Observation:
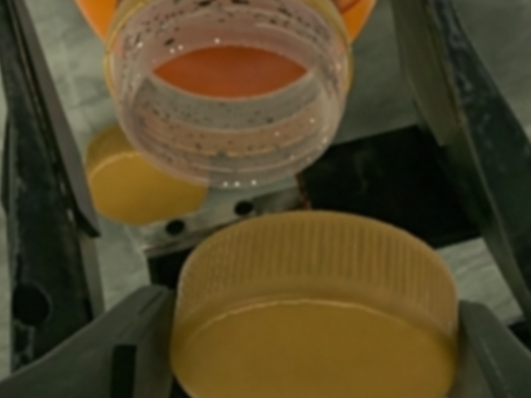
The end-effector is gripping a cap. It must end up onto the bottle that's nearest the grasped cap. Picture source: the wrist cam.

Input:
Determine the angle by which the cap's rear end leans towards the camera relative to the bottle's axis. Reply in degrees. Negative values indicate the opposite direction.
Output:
1
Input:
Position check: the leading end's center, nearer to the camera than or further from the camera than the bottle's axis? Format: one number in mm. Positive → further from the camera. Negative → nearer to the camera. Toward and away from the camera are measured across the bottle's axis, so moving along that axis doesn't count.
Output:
5.9
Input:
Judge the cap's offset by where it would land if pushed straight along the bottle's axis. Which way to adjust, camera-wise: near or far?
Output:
Near.
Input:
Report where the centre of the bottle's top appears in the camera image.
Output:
x=232, y=119
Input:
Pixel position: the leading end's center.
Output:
x=319, y=298
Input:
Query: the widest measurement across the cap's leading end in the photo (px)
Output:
278 px
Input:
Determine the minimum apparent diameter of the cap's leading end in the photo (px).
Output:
159 px
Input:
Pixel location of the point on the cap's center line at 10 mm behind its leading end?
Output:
x=315, y=357
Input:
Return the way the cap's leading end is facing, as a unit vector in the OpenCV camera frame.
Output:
[0.00, -0.76, 0.65]
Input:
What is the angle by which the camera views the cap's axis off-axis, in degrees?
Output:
55 degrees
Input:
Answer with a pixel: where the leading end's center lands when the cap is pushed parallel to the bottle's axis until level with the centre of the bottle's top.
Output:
x=305, y=141
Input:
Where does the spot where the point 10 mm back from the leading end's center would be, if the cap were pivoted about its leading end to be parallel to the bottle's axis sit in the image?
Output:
x=325, y=358
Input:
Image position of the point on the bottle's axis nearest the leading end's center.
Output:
x=237, y=281
